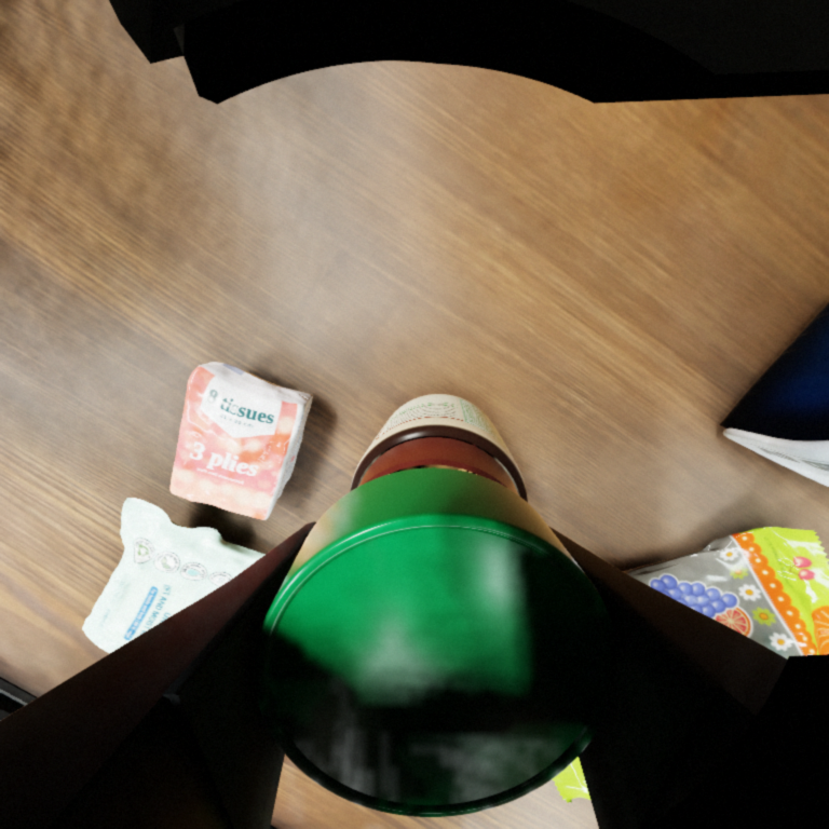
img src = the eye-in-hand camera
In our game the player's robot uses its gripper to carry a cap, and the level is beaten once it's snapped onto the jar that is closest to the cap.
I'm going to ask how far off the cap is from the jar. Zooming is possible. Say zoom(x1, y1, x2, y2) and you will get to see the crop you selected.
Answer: zoom(250, 380, 640, 770)
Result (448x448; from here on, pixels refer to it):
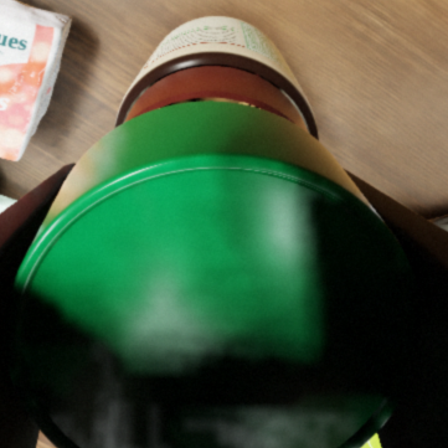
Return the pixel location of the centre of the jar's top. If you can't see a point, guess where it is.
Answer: [211, 194]
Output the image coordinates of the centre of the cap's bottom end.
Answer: [206, 248]
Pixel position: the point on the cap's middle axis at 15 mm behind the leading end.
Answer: [212, 315]
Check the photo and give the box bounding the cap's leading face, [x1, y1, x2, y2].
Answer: [50, 101, 361, 374]
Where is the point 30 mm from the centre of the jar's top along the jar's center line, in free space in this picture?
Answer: [206, 308]
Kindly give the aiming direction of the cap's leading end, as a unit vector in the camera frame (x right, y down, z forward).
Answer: [-0.02, -0.18, 0.98]
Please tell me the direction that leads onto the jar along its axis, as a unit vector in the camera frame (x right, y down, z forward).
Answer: [0.09, -0.26, 0.96]
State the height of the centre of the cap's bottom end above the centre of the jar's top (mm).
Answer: 17.5
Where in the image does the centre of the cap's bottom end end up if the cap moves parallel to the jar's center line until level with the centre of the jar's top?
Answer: [209, 193]
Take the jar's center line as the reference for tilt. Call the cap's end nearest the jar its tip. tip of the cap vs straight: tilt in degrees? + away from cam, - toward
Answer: +5°
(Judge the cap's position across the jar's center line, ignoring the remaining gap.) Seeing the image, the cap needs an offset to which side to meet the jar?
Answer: The right
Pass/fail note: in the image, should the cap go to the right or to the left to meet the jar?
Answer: To the right
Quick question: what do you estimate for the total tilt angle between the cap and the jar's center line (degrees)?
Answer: 8
